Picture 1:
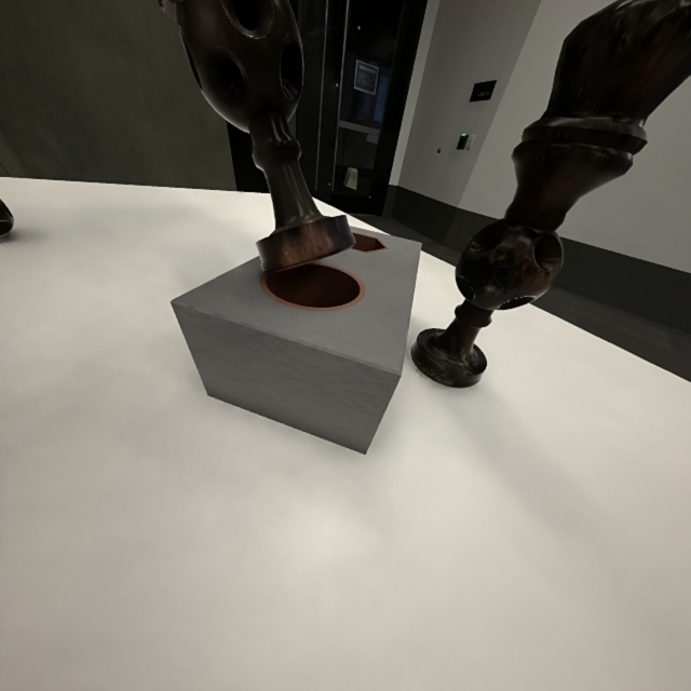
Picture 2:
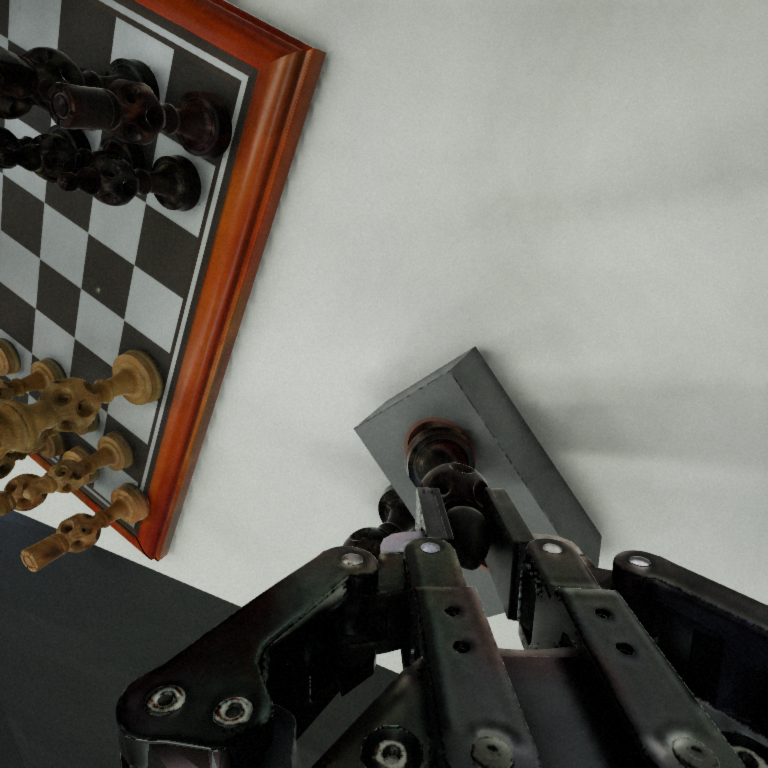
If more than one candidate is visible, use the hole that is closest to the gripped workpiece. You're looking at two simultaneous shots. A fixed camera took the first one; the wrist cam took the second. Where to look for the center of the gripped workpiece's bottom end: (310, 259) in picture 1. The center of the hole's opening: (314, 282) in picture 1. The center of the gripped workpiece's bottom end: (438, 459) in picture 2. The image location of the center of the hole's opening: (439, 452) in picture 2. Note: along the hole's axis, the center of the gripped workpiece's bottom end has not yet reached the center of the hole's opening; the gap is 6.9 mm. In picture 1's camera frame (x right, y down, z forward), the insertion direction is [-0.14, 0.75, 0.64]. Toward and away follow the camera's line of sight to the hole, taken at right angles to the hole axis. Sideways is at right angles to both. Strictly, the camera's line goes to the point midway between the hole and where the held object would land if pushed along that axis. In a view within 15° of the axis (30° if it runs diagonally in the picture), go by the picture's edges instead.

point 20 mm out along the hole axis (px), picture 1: (318, 215)
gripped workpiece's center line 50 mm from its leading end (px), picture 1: (237, 33)
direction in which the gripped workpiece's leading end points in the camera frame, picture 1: [0.27, 0.87, 0.42]
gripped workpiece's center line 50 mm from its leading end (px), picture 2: (457, 505)
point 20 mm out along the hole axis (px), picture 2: (423, 473)
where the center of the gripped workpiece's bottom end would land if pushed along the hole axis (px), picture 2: (444, 452)
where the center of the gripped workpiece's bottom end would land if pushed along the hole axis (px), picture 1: (309, 279)

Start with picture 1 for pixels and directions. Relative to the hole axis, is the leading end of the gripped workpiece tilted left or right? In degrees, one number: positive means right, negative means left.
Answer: +22

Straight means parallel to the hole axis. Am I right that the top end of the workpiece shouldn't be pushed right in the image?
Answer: No

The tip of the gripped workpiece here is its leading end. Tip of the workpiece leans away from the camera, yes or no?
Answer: No

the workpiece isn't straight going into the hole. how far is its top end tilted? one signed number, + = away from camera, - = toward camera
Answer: +18°

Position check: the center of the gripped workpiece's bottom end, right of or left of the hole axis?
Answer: left

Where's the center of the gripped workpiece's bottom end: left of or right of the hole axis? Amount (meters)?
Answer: left, 0.002 m

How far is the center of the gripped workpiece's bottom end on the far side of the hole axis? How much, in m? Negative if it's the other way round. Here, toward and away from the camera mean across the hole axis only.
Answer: +0.002

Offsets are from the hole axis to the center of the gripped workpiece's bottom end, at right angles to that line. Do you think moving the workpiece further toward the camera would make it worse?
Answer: No

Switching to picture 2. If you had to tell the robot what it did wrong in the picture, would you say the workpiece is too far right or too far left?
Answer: I'd say it's too far right.

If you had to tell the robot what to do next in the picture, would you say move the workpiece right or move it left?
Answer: I'd say move it left.

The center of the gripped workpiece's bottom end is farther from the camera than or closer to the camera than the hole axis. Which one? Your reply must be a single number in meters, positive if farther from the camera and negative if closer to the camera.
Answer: -0.002

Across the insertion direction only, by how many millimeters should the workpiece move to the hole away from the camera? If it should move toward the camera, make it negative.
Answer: +2 mm
